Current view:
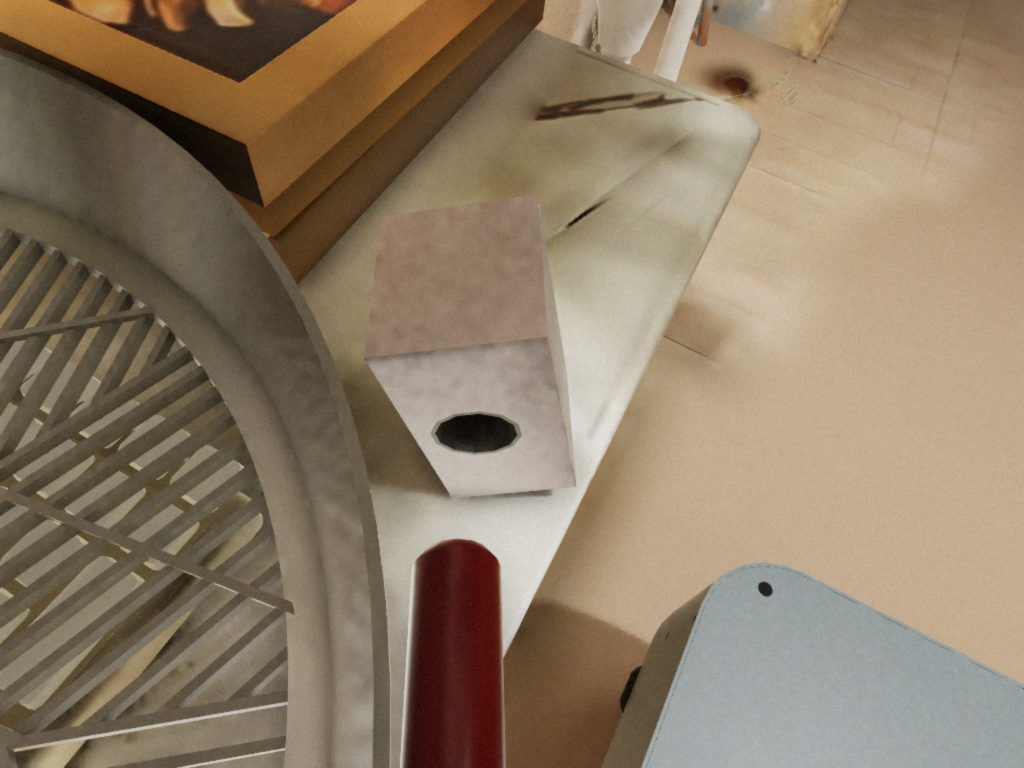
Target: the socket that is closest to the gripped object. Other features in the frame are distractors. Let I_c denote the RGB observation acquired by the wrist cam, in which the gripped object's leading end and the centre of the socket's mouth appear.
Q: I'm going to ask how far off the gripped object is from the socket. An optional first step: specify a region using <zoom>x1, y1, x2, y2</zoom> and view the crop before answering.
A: <zoom>230, 238, 760, 768</zoom>
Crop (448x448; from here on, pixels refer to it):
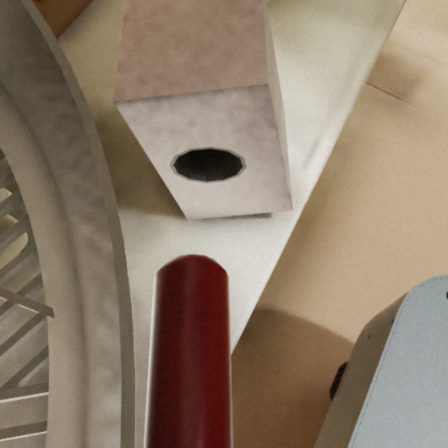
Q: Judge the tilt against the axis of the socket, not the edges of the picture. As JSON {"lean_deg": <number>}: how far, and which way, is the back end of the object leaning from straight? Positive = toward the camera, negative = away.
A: {"lean_deg": 3}
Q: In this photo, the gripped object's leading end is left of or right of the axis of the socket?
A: Left
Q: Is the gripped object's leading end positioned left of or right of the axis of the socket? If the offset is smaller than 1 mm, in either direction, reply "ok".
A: Left
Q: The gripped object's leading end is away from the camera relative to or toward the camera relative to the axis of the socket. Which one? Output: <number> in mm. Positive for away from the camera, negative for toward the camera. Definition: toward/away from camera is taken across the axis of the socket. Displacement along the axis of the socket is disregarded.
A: 1.6
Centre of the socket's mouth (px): (208, 165)
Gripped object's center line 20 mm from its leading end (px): (190, 337)
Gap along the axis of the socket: 30.5 mm
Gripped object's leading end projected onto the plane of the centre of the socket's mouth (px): (194, 168)
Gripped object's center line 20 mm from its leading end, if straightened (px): (190, 338)
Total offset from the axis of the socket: 4.7 mm
